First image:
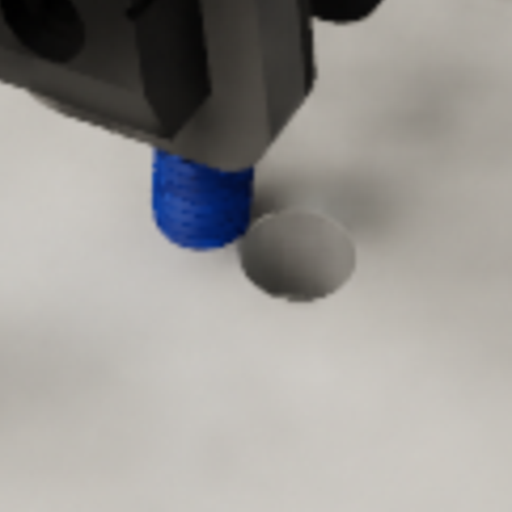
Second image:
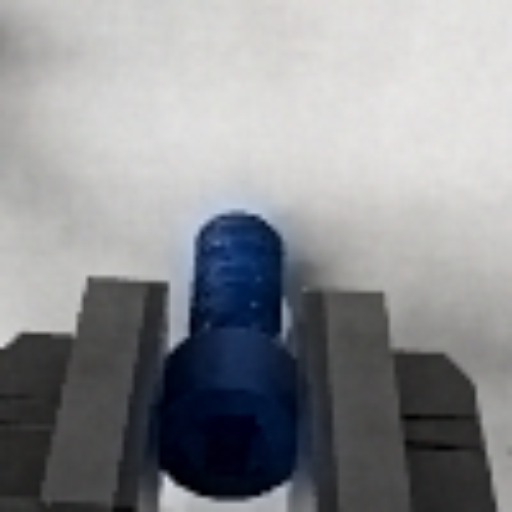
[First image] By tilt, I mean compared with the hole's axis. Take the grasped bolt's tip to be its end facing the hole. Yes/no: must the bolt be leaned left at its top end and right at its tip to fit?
yes

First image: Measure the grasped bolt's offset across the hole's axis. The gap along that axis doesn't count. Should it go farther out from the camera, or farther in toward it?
Farther in toward the camera, 3.9 mm.

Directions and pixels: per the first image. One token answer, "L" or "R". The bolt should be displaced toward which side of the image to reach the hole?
R
